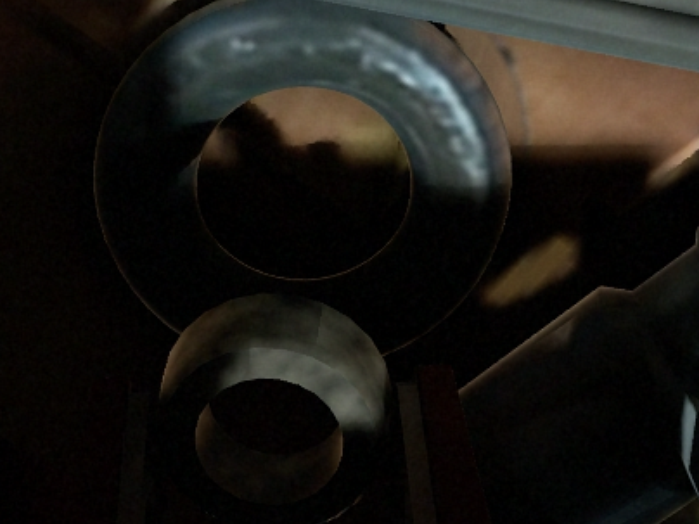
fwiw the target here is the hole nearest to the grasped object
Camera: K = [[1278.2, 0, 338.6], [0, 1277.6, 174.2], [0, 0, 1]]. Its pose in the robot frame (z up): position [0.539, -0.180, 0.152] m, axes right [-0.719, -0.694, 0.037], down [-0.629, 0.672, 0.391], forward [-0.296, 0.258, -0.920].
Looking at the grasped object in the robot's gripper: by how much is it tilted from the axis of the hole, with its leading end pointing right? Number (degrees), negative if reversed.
5

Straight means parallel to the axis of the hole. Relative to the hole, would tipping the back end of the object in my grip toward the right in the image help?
Yes

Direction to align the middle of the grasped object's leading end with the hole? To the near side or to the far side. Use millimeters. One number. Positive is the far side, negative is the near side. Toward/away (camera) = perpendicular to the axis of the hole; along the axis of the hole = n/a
-6.4

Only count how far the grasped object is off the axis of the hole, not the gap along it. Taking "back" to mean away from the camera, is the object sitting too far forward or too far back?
too far back

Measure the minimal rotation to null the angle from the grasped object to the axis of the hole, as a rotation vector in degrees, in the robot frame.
[3, -4, 0]

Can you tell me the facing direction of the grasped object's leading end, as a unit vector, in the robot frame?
[-0.07, -0.05, -1.00]
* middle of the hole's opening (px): (304, 202)
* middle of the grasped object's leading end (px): (276, 395)
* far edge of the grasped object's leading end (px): (277, 491)
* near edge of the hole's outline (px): (304, 72)
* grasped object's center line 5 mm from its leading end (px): (272, 423)
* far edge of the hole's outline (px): (304, 322)
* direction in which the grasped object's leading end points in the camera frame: [0.05, -0.37, 0.93]
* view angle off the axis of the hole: 24 degrees
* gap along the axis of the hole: 32.6 mm
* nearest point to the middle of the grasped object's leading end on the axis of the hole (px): (308, 339)
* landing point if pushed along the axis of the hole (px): (279, 250)
